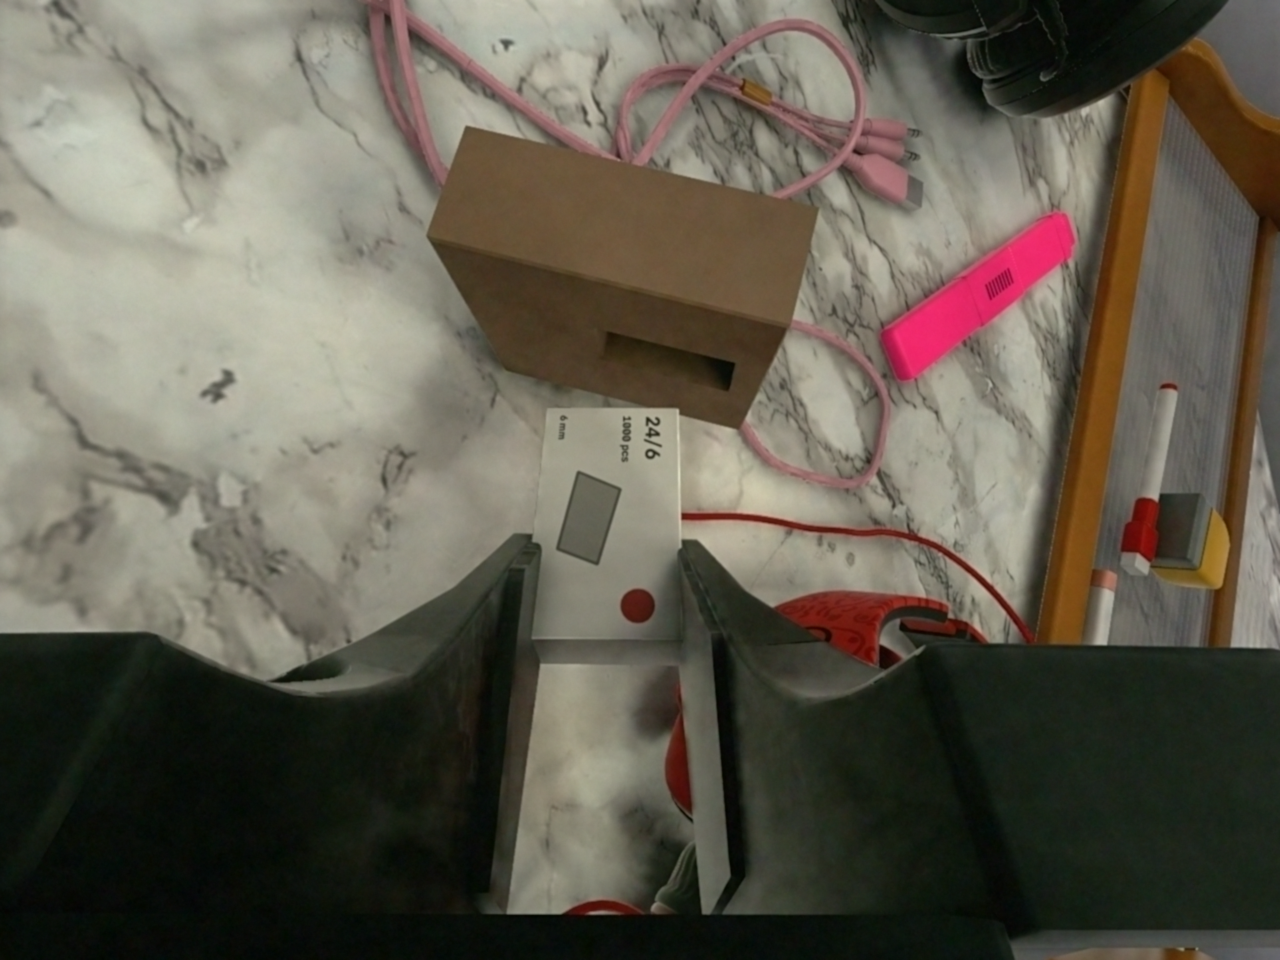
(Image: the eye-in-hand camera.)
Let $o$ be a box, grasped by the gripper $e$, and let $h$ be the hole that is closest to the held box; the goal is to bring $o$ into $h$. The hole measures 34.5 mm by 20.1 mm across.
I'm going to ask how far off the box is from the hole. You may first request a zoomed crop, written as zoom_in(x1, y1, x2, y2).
zoom_in(330, 210, 880, 760)
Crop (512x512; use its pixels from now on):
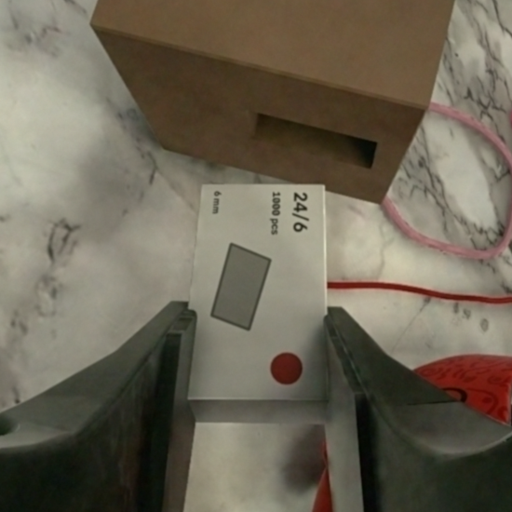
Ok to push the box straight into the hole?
No. Swing the box's rear end 11.4° left and 22.6° away from the camera, pivoting on its leading end. Roll it 2.5° clockwise, as seen from its rear end. Shift the box 7.4 mm right. Then push it straight in.
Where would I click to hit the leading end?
x=264, y=202
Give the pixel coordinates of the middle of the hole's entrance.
x=311, y=140
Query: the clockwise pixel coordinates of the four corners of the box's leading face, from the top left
x=201, y=182, x=324, y=183, x=322, y=220, x=208, y=219
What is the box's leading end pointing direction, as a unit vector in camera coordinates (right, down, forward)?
[0.01, -0.85, 0.53]
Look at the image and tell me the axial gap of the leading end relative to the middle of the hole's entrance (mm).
19.9 mm
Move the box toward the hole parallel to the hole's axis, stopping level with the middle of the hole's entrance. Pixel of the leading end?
x=284, y=131
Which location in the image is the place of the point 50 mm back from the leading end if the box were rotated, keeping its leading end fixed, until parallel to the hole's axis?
x=208, y=396
